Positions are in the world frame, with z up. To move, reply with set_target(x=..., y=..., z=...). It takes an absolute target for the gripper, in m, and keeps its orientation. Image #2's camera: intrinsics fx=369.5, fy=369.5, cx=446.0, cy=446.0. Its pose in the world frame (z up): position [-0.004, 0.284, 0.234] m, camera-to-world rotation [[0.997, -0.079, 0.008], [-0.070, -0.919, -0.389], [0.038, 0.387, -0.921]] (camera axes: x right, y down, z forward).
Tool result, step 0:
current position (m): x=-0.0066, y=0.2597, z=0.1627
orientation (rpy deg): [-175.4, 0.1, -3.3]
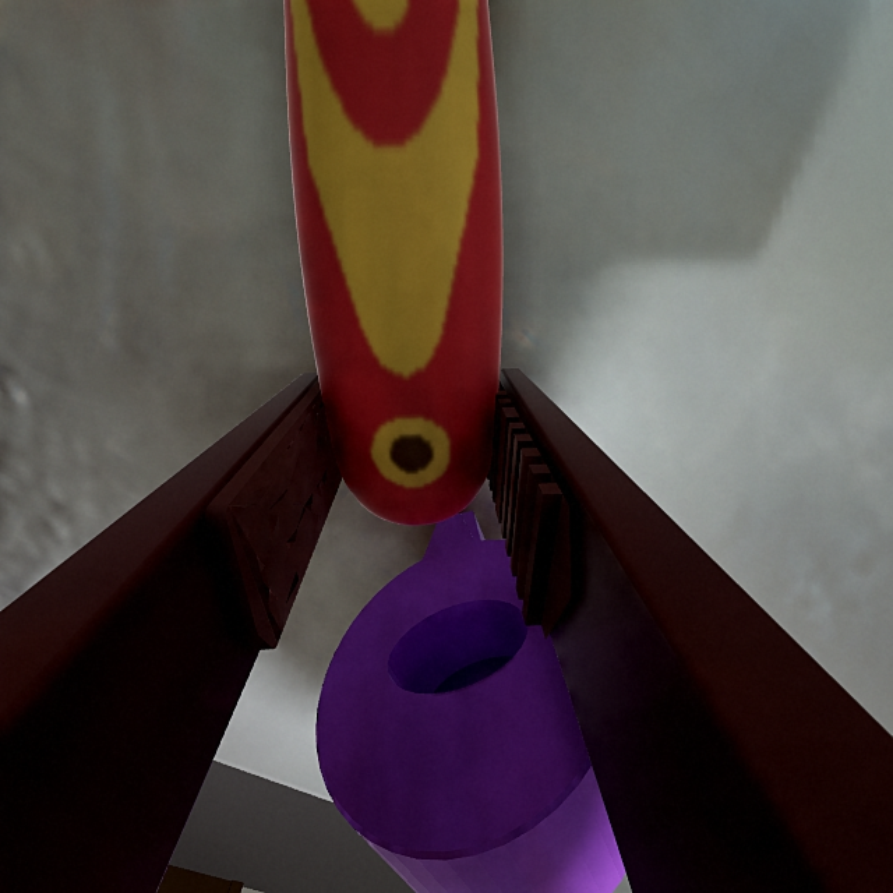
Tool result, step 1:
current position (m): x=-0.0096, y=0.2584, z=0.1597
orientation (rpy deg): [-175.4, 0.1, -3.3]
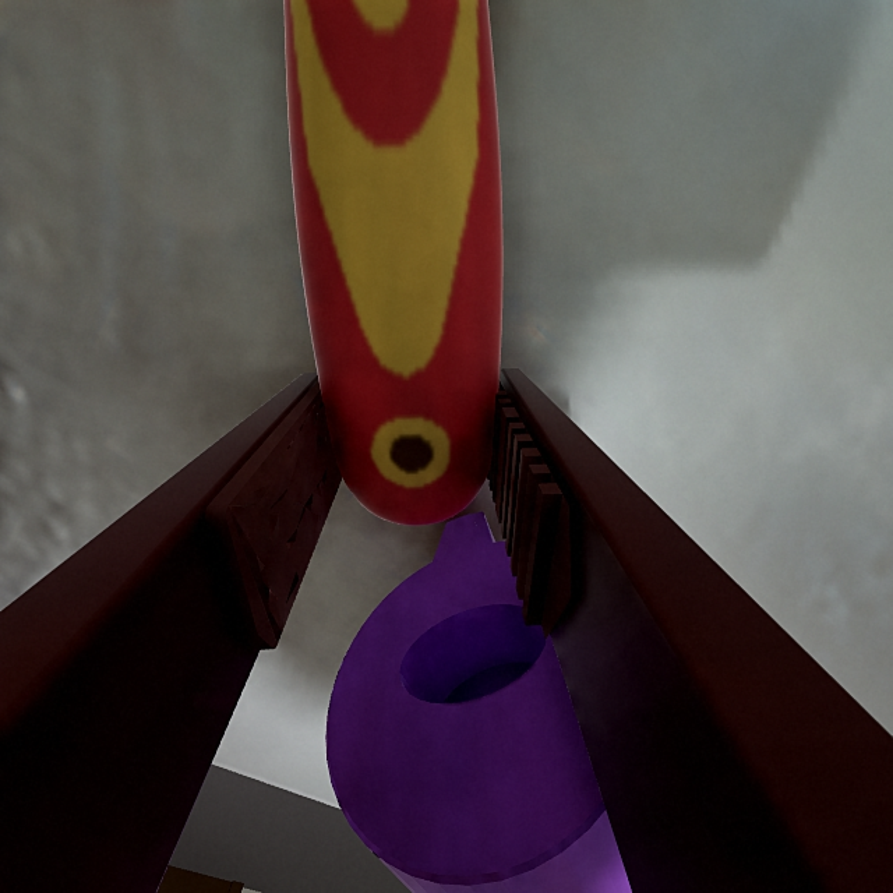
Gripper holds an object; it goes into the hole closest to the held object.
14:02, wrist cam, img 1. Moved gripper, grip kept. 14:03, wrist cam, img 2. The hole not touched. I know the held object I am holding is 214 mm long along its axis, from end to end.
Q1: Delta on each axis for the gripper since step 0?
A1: x=-0.0030, y=-0.0013, z=-0.0030

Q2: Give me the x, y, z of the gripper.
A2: x=-0.0096, y=0.2584, z=0.1597
